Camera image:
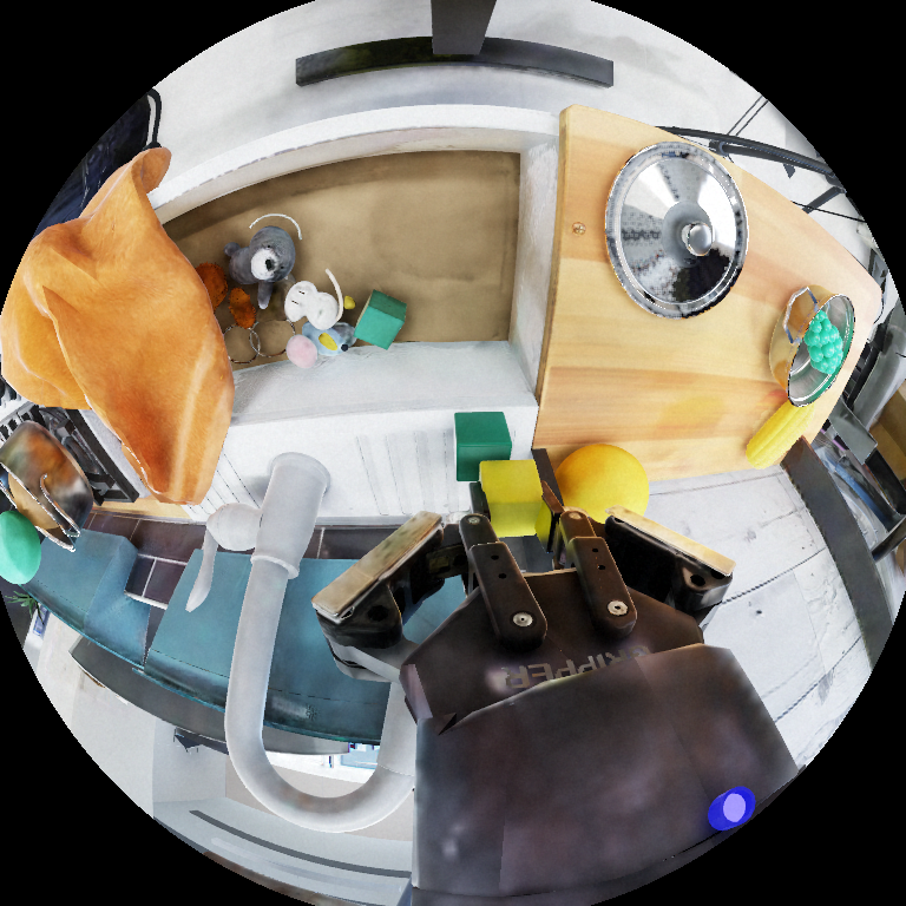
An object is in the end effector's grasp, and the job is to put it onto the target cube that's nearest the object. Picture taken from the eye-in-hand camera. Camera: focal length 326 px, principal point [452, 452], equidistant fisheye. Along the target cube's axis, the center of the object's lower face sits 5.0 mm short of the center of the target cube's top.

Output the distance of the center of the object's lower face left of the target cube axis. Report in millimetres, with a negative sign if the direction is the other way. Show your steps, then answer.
Leading end at [505, 478], target cube at [483, 464]
Gap along the axis ≈ 5.0 mm
Pushed straight on, it lands at [504, 471]
Its miss has a component of 18.8 px right
Scale that way ≈ 1.81 px/mm
Offset = 18.8 / 1.81 = 10.4 mm
Answer: -10.4
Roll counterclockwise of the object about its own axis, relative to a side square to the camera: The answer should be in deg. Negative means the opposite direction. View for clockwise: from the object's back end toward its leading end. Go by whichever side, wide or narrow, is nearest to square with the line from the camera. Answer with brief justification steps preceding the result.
Across its leading end, its midline runs from [479, 479] to [531, 477]
Square to the camera, that would run from [479, 482] to [531, 473]
So it's rolled about 11° clockwise
Answer: -11
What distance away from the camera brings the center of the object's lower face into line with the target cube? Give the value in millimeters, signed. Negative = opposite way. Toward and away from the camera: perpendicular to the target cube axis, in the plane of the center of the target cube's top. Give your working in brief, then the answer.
Leading end at [505, 478], target cube at [483, 464]
Gap along the axis ≈ 5.0 mm
Pushed straight on, it lands at [504, 471]
Its miss has a component of 10.4 px away from the camera
Scale that way ≈ 1.2 px/mm
Offset = 10.4 / 1.2 = 8.7 mm
Answer: -8.7
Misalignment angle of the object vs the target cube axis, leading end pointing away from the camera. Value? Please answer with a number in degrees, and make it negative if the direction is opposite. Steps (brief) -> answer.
If it were straight, the object would be seen about 51° from end-on
It's seen about 47° from end-on
Its back end leans 51 - 47 = 4° toward the camera, so its leading end points away from the camera
Answer: +4
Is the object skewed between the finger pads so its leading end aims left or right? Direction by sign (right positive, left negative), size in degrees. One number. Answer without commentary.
0
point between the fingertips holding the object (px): [507, 495]
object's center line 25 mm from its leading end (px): [511, 514]
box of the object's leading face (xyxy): [478, 457, 534, 497]
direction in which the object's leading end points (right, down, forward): [-0.01, -0.67, 0.75]
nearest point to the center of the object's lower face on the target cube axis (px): [484, 471]
